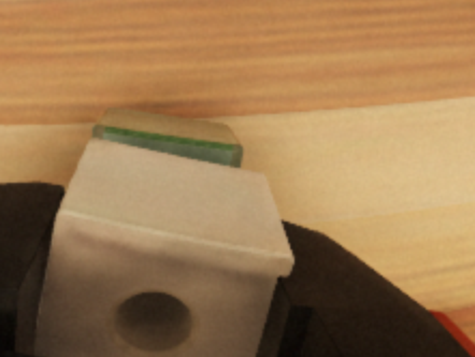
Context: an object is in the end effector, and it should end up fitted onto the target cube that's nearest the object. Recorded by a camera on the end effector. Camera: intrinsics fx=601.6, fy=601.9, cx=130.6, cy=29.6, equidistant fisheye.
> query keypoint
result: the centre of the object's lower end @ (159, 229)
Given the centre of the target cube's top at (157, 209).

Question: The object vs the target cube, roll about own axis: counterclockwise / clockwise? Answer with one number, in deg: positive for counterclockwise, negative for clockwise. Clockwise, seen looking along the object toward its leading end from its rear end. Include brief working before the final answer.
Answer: Across its leading end, its midline runs from (74, 210) to (243, 245)
Matched to the target cube, that would run from (73, 215) to (245, 240)
So it's rolled about 4° clockwise
So: -4
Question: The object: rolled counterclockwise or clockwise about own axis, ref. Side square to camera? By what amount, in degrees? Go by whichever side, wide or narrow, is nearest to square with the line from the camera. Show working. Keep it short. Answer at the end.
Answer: Across its leading end, its midline runs from (74, 210) to (243, 245)
Square to the camera, that would run from (73, 222) to (246, 234)
So it's rolled about 9° clockwise
So: 9° clockwise
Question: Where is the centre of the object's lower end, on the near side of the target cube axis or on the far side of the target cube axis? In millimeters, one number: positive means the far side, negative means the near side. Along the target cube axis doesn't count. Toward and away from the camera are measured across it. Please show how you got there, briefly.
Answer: Leading end at (159, 229), target cube at (157, 209)
Gap along the axis ≈ 11.5 mm
Pushed straight on, it lands at (160, 210)
Its miss has a component of 0.6 px to the far side
Scale that way ≈ 4.92 px/mm
Offset = 0.6 / 4.92 = 0.1 mm
So: 0.1
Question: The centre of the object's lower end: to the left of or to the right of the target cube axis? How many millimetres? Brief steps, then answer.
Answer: Leading end at (159, 229), target cube at (157, 209)
Gap along the axis ≈ 11.5 mm
Pushed straight on, it lands at (160, 210)
Its miss has a component of 2.4 px right
Scale that way ≈ 5.23 px/mm
Offset = 2.4 / 5.23 = 0.5 mm
So: 0.5 mm right
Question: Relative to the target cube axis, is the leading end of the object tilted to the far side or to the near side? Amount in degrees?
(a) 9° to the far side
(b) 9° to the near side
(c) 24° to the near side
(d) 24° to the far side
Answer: b
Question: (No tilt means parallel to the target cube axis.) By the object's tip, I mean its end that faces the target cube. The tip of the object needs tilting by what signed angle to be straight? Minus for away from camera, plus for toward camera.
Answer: -9°
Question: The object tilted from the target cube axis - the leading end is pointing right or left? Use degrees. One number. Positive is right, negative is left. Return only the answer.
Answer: 1
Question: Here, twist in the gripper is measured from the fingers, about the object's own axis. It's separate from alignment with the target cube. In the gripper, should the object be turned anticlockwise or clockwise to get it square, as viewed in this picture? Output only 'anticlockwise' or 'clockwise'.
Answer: anticlockwise
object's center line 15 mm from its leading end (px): (156, 275)
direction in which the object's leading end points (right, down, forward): [0.08, -0.16, 0.98]
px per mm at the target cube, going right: 5.2
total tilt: 9°
